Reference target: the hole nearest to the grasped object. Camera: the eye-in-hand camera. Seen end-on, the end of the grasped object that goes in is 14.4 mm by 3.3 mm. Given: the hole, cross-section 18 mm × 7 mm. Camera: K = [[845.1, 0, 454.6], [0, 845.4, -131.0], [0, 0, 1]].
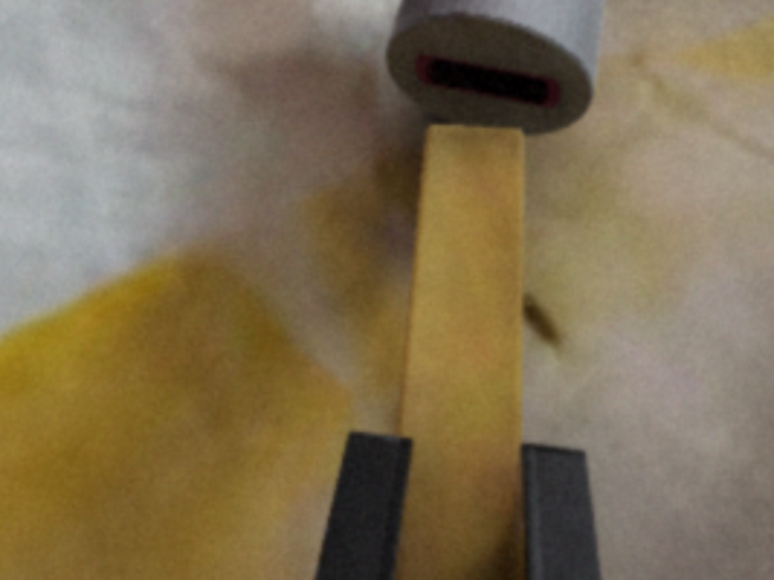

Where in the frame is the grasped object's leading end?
(475, 127)

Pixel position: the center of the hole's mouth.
(486, 81)

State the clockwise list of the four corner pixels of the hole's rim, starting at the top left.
(426, 56), (549, 80), (545, 105), (427, 82)

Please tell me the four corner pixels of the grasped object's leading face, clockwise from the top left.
(426, 120), (524, 127), (522, 135), (426, 128)

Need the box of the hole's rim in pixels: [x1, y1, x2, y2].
[426, 56, 549, 105]

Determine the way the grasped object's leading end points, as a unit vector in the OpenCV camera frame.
[0.07, -0.80, 0.59]

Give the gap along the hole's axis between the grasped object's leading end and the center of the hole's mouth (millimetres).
8.6 mm

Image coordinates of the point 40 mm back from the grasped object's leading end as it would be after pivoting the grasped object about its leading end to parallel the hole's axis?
(399, 468)

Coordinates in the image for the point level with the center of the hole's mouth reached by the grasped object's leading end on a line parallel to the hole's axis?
(486, 74)

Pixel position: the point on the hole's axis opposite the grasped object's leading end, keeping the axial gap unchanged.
(474, 134)

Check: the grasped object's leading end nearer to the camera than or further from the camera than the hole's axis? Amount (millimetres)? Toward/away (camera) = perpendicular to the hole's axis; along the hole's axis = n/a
Nearer, 1.9 mm

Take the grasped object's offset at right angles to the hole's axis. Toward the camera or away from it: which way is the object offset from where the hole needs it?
Toward

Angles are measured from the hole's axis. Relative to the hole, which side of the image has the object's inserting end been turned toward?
Left

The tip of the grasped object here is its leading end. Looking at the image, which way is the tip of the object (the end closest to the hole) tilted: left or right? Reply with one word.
left

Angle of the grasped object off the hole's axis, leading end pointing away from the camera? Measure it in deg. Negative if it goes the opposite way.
-8

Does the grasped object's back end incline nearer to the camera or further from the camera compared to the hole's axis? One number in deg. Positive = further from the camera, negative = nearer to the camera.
+8

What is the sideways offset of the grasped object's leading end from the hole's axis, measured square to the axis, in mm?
1.9 mm
